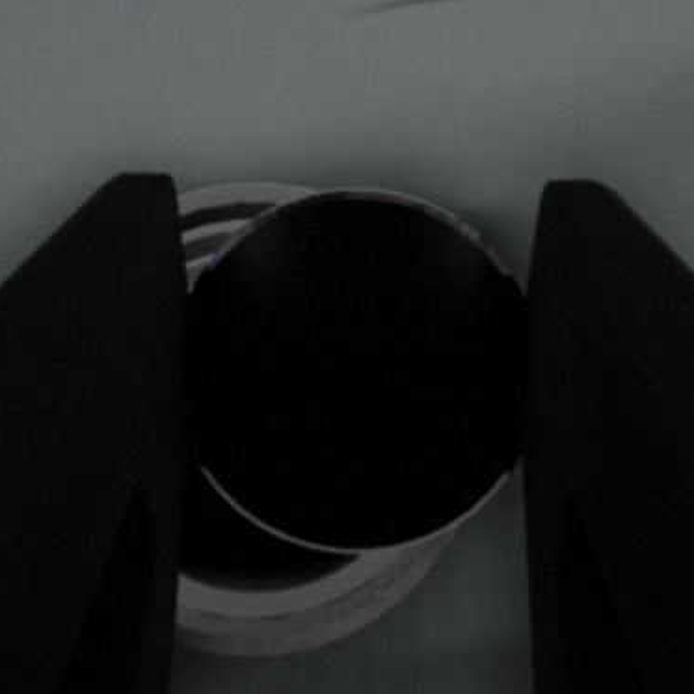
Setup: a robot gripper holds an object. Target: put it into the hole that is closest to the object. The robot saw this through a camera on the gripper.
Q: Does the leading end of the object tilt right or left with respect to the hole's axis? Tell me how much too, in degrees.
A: 6° right
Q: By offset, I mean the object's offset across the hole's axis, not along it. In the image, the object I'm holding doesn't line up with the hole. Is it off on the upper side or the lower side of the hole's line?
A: upper
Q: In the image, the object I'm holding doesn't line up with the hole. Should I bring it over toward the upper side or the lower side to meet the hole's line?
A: lower
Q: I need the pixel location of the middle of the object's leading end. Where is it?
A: (355, 362)
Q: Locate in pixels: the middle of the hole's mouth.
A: (258, 446)
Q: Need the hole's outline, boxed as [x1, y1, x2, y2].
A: [63, 258, 446, 632]
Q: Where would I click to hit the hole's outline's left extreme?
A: (62, 450)
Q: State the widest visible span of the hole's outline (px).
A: 387
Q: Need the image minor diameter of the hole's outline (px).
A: 372
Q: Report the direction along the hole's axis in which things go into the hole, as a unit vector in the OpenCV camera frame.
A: [-0.07, -0.09, 0.99]
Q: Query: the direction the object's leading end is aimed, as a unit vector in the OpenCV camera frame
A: [0.03, -0.08, 1.00]
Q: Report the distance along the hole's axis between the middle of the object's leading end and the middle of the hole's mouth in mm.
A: 2 mm
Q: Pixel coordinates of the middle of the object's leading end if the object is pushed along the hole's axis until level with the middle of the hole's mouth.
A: (351, 354)
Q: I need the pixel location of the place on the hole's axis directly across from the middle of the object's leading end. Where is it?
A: (259, 457)
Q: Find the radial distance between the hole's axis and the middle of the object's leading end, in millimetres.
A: 8
